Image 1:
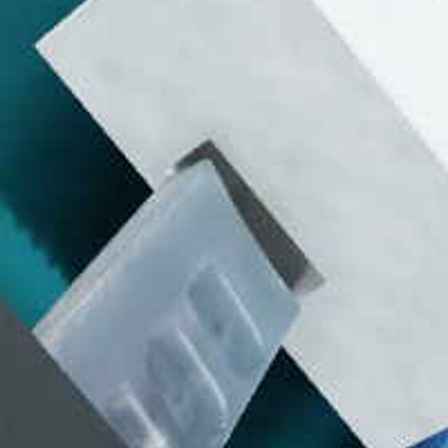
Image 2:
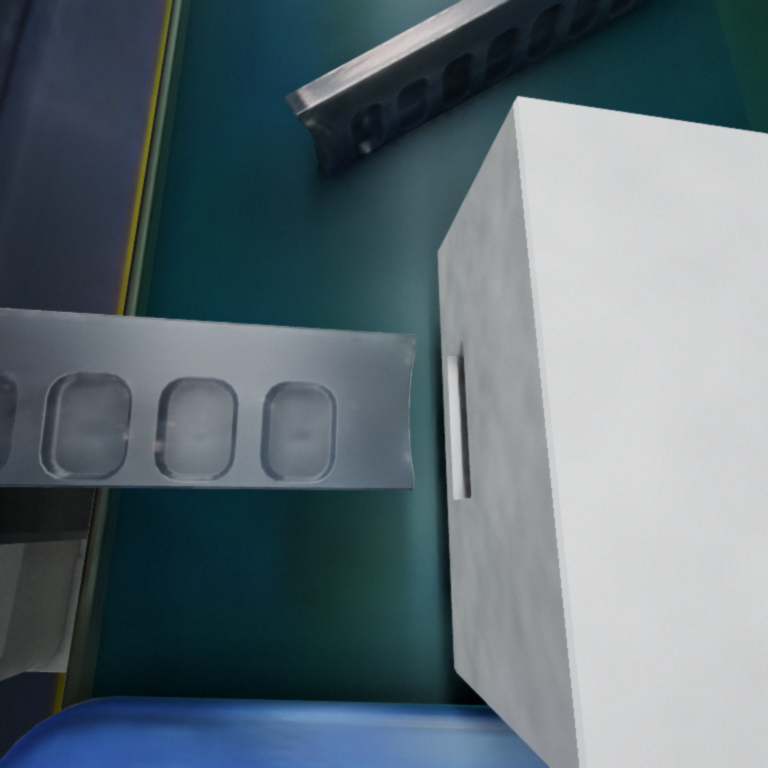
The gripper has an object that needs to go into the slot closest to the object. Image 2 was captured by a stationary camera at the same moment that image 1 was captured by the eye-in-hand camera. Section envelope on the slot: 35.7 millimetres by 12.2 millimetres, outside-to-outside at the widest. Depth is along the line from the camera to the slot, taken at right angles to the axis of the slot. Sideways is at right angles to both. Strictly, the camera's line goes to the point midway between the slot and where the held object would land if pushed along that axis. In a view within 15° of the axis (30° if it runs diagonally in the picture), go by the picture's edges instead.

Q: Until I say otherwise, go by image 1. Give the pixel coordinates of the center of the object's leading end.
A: (234, 243)

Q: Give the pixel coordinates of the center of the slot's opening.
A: (245, 226)

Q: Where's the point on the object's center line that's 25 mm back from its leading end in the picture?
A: (188, 308)

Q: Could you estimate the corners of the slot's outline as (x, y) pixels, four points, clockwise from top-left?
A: (164, 170), (209, 138), (327, 282), (280, 310)

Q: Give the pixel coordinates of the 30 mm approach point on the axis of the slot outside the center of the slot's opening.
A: (192, 301)

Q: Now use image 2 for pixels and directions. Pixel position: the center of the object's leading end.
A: (410, 412)

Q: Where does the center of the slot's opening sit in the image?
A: (458, 420)

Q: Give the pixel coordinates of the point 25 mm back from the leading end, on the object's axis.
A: (297, 408)

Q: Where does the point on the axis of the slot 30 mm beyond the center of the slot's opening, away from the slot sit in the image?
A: (329, 416)

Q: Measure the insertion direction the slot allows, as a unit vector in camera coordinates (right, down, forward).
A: [0.99, 0.04, 0.16]

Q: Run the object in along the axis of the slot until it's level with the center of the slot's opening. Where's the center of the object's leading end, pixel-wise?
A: (462, 413)

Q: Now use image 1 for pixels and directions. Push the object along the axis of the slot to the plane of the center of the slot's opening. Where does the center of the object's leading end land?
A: (254, 215)

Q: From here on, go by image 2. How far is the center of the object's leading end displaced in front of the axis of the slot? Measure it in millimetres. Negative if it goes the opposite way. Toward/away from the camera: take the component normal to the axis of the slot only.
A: 2.8

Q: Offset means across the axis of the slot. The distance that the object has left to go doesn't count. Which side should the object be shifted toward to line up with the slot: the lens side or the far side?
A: the far side

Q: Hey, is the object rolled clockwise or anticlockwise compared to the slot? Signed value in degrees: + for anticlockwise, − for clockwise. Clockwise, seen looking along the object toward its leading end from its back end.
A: -8.5

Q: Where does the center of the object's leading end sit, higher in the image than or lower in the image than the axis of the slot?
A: higher

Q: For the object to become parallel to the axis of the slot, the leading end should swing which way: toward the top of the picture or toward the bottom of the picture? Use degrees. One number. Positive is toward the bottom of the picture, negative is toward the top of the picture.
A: -0.2

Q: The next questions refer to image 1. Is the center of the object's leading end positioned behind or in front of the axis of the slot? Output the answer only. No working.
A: in front

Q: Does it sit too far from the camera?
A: No.
